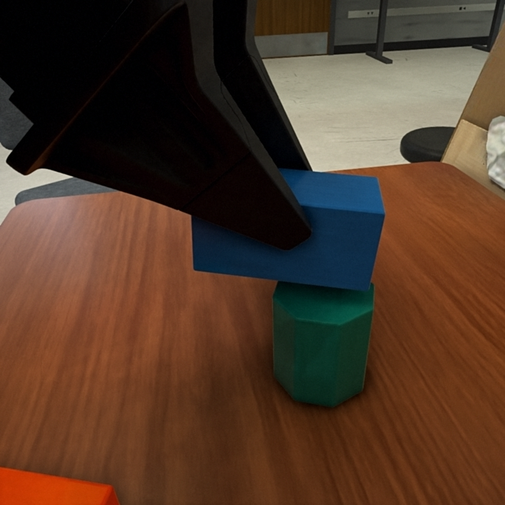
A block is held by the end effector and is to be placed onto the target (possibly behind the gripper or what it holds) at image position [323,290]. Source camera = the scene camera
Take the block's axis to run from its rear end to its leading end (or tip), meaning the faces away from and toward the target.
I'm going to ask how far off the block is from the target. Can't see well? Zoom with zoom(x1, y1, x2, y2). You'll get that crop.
zoom(110, 170, 420, 480)
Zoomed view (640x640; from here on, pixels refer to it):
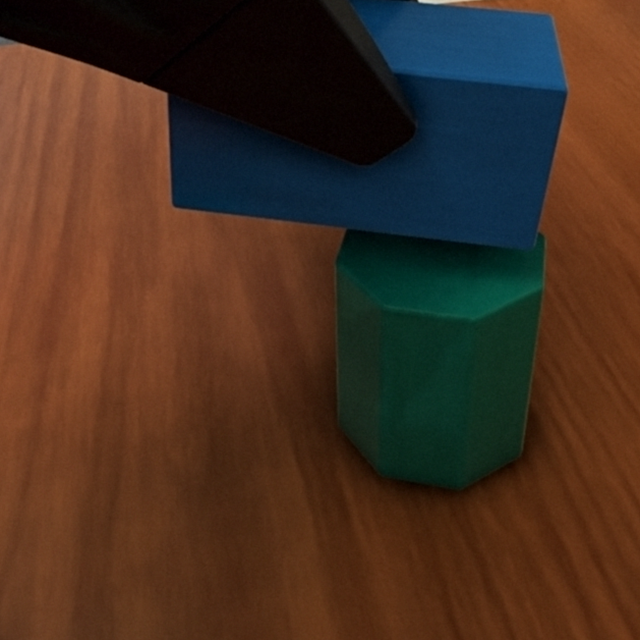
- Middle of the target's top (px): (441, 247)
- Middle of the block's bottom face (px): (356, 184)
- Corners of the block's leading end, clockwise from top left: (209, 127), (524, 162), (534, 253), (170, 209)
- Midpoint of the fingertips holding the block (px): (399, 95)
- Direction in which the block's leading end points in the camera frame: [-0.04, 0.84, 0.53]
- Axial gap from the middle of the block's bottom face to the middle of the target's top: 9.1 mm
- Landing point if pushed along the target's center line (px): (356, 227)

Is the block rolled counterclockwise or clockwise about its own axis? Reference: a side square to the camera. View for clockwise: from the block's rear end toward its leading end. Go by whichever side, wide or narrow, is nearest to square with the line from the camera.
Clockwise

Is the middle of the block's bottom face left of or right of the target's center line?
Left

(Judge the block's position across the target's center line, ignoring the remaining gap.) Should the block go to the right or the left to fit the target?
It should go to the right.

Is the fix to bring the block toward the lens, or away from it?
Toward the lens, 5.4 mm.

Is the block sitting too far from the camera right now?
Yes

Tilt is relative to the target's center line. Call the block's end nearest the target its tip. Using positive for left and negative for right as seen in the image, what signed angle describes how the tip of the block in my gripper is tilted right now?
4.3°

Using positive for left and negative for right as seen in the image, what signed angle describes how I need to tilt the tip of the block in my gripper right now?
-4.3°
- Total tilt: 4.3 deg
